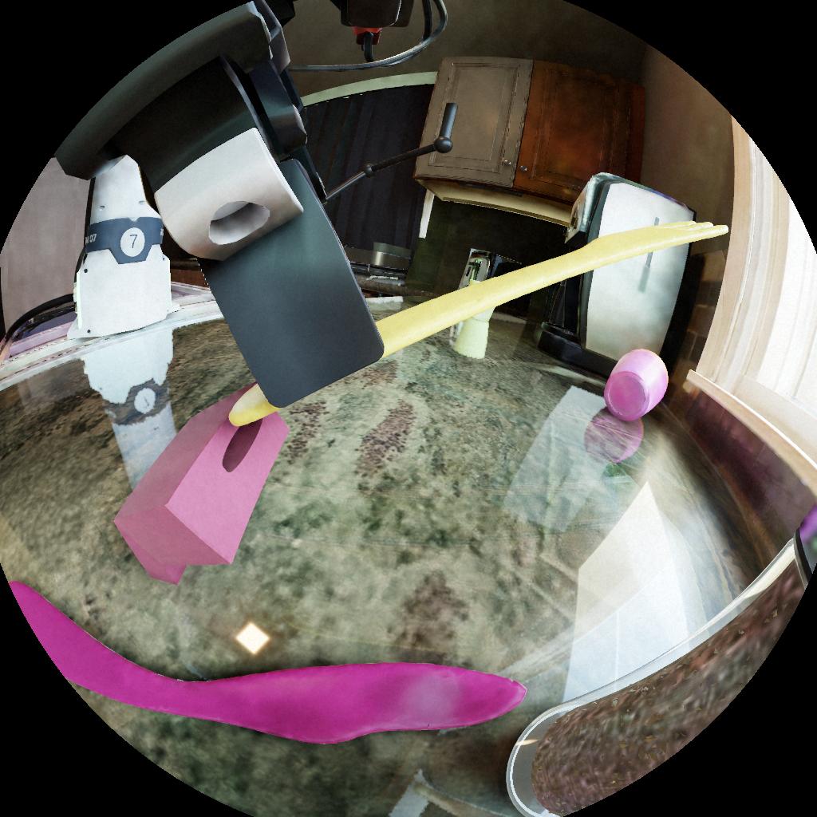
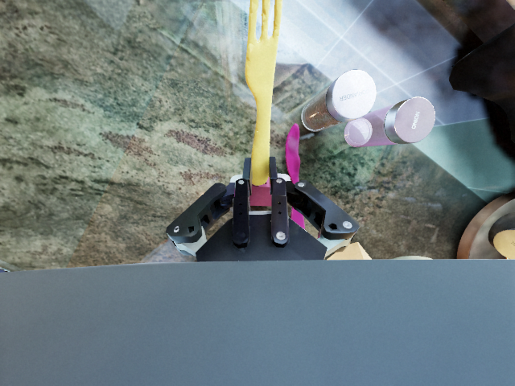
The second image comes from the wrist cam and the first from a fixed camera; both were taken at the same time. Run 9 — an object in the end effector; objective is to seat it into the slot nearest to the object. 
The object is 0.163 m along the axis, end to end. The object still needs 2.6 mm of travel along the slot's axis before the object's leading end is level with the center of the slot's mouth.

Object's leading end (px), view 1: [233, 412]
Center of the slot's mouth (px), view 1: [244, 438]
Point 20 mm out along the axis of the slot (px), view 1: [303, 413]
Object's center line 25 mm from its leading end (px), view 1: [316, 367]
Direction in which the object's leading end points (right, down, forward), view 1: [-0.91, 0.40, 0.08]
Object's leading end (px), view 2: [258, 185]
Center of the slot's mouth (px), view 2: [257, 182]
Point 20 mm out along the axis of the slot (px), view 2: [260, 169]
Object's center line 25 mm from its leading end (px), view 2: [259, 168]
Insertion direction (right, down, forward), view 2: [-0.15, 0.71, 0.69]
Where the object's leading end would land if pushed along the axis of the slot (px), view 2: [258, 186]
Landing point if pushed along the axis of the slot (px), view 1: [227, 415]
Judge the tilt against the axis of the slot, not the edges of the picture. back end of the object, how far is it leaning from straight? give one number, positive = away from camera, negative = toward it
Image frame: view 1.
+6.8°
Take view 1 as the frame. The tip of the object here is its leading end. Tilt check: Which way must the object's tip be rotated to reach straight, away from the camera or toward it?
The tip must be rotated 6.8° away from the camera.
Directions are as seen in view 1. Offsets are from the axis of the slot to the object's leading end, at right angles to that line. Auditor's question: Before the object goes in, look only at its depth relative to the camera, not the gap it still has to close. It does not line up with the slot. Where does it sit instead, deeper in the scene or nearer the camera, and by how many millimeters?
Nearer the camera, 2.5 mm
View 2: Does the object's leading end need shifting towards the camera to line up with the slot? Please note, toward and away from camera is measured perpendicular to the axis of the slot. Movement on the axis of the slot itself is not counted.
No
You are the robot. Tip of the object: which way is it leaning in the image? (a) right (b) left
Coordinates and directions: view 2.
a
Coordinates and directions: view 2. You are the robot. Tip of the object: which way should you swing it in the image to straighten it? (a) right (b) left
b
